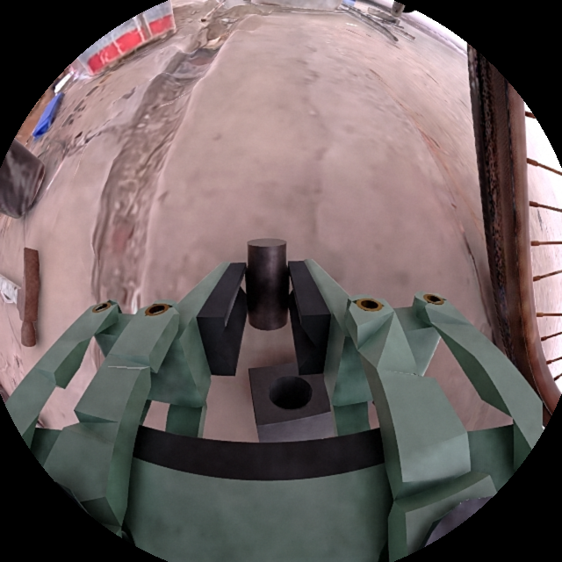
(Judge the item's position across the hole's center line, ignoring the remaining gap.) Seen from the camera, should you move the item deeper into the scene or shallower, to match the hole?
Shallower

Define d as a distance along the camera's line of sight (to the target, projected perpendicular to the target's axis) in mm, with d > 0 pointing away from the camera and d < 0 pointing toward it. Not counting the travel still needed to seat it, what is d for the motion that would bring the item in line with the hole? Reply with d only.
-17.2

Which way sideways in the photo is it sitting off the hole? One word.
left

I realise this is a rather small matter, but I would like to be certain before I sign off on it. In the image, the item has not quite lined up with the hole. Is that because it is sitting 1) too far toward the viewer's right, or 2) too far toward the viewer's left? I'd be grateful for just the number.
2

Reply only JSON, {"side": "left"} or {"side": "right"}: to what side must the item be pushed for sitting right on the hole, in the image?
{"side": "right"}
